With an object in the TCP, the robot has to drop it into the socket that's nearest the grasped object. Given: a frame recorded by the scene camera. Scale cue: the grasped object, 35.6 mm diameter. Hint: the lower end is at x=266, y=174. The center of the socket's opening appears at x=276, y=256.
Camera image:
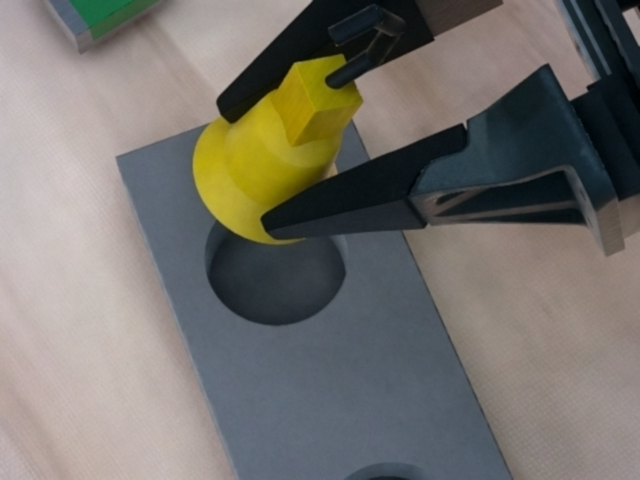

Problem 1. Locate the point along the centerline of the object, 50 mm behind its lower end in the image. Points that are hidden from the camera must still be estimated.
x=340, y=65

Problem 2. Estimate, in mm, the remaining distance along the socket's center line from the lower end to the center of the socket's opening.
38 mm

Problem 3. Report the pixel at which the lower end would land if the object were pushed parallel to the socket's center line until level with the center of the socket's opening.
x=270, y=230

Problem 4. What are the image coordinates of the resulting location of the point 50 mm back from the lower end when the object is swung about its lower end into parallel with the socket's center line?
x=260, y=81

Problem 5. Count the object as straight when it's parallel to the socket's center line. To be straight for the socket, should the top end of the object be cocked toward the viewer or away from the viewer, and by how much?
Toward the viewer, 5°

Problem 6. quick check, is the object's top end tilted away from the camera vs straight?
yes

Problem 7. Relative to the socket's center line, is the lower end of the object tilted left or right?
left

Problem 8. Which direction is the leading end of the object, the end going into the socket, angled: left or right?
left

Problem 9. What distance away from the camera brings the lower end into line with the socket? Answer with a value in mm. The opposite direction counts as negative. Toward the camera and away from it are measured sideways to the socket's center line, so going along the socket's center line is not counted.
-7
